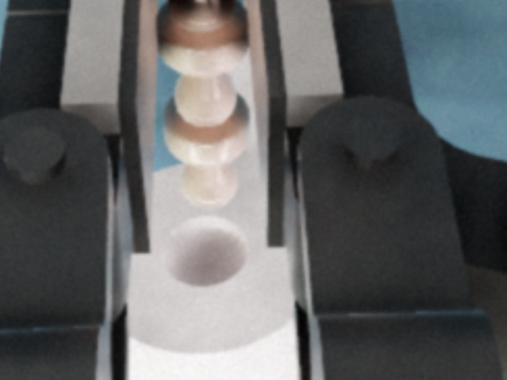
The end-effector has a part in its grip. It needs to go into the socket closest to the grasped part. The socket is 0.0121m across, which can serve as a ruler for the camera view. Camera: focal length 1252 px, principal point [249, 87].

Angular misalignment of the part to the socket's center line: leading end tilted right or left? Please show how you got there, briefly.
Leading end at [209, 193]
30 mm back along its center line: [202, 29]
If it were straight, that would be at [188, 28]
The difference has a component of 13.8 px right
At about 8.54 px/mm, that's 13.8 / 8.54 = 1.6 mm
Its back end leans asin(1.6 / 30) = 3° that way, so its leading end points left
Answer: Left
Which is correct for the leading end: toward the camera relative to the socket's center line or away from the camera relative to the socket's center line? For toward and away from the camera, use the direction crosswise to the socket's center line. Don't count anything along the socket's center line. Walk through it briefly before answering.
Leading end at [209, 193], socket at [205, 250]
Gap along the axis ≈ 9.8 mm
Pushed straight in, it lands at [215, 238]
Its miss has a component of 10.4 px away from the camera
Scale that way ≈ 5.69 px/mm
Offset = 10.4 / 5.69 = 1.8 mm
Answer: Away
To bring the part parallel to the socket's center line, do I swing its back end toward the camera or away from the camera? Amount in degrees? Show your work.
If it were straight, the part would be seen about 40° from end-on
It's seen about 40° from end-on
Its back end leans 40 - 40 = 0°
Answer: 0°
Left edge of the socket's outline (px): [161, 256]
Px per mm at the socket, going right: 7.2
